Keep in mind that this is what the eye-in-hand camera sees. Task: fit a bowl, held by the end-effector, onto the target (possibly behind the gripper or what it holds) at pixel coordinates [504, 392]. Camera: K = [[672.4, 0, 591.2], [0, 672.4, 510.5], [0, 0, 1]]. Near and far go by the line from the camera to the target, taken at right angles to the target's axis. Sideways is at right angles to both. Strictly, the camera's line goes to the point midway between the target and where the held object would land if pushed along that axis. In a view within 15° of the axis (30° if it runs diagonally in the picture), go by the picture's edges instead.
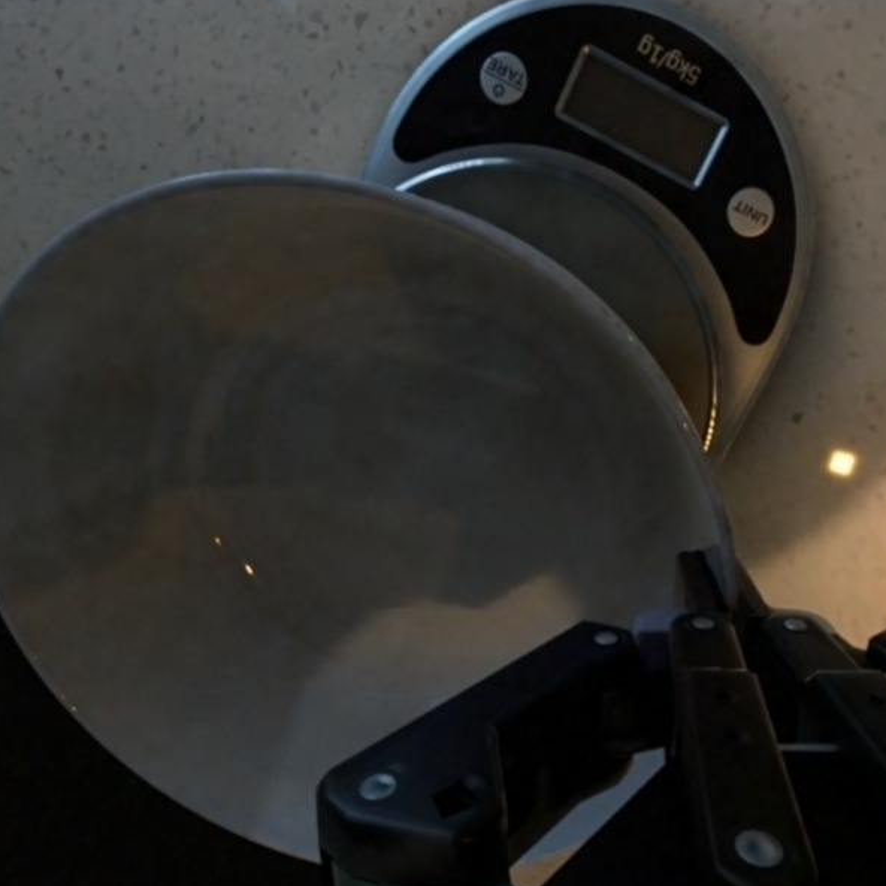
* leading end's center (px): (435, 492)
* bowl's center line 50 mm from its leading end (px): (373, 569)
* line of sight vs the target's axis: 12°
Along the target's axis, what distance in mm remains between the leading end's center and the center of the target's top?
Can't tell exactly from nearly end-on: probably 13 to 37 mm. A look from the side would settle it.
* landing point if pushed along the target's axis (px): (450, 481)
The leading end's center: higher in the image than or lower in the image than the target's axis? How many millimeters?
lower, 16.3 mm
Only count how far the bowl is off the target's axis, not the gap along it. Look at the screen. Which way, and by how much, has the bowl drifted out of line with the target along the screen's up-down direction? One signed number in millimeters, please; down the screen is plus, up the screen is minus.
+16.3 mm
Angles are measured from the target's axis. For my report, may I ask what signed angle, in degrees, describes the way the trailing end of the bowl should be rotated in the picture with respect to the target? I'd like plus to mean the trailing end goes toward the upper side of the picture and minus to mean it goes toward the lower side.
+8°
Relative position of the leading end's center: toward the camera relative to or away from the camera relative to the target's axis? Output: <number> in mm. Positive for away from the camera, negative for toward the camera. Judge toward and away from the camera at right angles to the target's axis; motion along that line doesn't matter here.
+32.0
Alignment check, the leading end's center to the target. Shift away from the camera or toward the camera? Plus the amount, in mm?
toward, 32.0 mm
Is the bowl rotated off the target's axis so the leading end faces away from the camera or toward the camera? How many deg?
toward, 7°
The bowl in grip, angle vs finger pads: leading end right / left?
right
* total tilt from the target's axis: 10°
